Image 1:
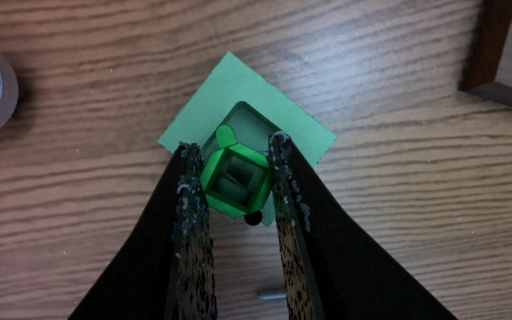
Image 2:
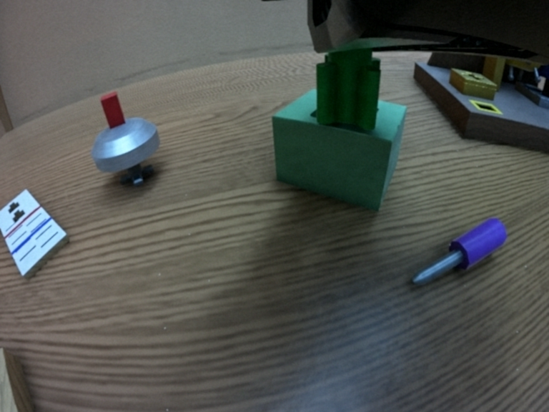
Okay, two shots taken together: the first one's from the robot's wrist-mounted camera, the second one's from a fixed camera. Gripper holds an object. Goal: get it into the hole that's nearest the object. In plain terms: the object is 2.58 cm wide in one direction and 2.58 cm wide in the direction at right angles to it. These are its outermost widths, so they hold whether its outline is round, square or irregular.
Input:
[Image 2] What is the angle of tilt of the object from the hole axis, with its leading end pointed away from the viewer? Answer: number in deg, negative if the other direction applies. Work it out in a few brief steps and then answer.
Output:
If it were straight, the object would be seen about 68° from end-on
It's seen about 66° from end-on
Its rear end leans 68 - 66 = 2° toward the viewer, so its leading end points away from the viewer
Answer: 2
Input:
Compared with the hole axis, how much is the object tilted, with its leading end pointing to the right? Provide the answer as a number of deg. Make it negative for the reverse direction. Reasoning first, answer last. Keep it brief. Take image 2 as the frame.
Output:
Leading end at (348, 115)
30 mm back along its center line: (350, 51)
If it were straight, that would be at (350, 51)
The difference has a component of 0.0 px to the left
At about 2.39 px/mm, that's 0.0 / 2.39 = 0.0 mm
Its rear end leans asin(0.0 / 30) = 0° that way
Answer: 0
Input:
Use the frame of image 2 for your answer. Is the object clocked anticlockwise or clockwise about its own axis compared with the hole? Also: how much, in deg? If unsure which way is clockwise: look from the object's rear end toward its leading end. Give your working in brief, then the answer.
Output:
Across its leading end, its midline runs from (320, 112) to (375, 118)
Matched to the hole, that would run from (322, 110) to (375, 121)
So it's rolled about 12° anticlockwise
Answer: anticlockwise, 12 degrees
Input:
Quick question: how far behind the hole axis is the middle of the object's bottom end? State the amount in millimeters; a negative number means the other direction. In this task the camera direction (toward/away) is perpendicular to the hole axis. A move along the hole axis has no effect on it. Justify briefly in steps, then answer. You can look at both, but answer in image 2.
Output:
Leading end at (348, 115), hole at (346, 111)
Gap along the axis ≈ 2.2 mm
Pushed straight in, it lands at (347, 119)
Its miss has a component of 8.0 px toward the viewer
Scale that way ≈ 0.78 px/mm
Offset = 8.0 / 0.78 = 10.3 mm
Answer: -10.3
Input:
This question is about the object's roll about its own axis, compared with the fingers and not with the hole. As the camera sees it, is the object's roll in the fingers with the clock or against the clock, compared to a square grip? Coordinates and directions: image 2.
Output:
with the clock
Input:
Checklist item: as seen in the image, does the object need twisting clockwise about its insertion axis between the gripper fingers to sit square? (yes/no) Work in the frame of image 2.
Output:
No
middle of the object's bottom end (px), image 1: (240, 171)
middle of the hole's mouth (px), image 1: (246, 146)
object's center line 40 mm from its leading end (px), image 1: (237, 178)
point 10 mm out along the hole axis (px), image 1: (247, 145)
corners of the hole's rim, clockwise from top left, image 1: (240, 97), (295, 140), (253, 196), (197, 153)
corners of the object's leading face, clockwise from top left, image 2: (325, 102), (376, 108), (375, 131), (315, 123)
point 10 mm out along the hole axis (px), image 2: (347, 92)
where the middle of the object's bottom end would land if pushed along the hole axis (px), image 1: (240, 171)
